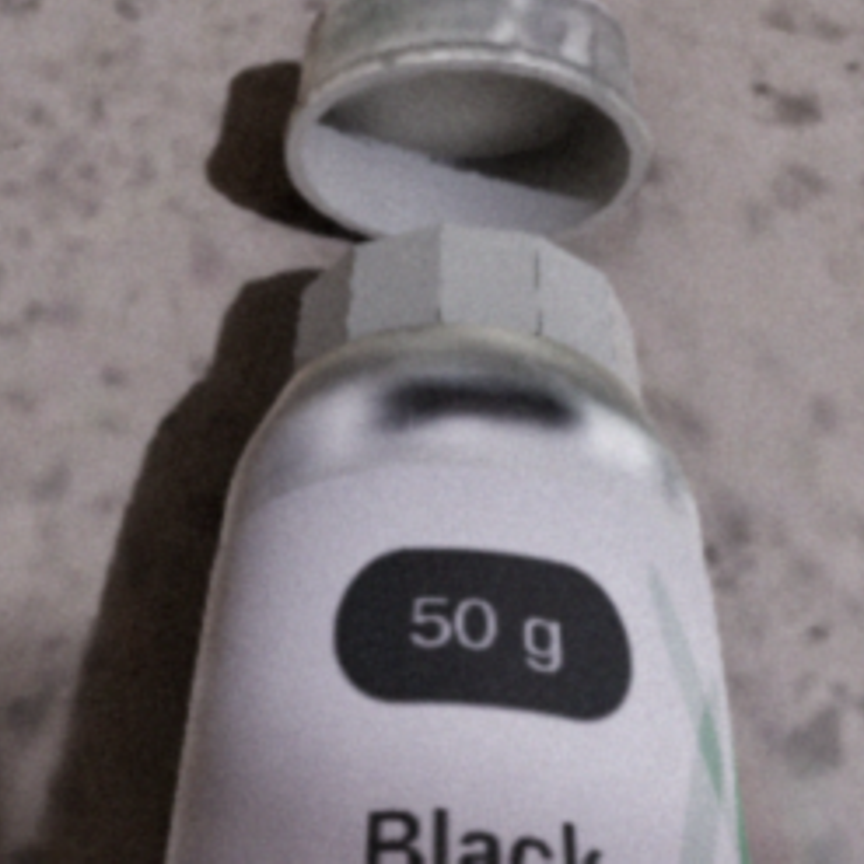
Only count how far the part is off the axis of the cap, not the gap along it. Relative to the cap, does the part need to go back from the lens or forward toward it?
Forward toward the lens, 5.1 mm.
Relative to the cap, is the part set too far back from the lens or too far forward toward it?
Too far back from the lens, 5.1 mm.
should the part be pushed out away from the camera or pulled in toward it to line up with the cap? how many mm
pulled in toward the camera, 5.1 mm
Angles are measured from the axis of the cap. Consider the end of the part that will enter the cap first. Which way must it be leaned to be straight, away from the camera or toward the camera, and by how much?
Toward the camera, 12°
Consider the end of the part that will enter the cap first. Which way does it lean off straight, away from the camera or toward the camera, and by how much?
Away from the camera, 12°
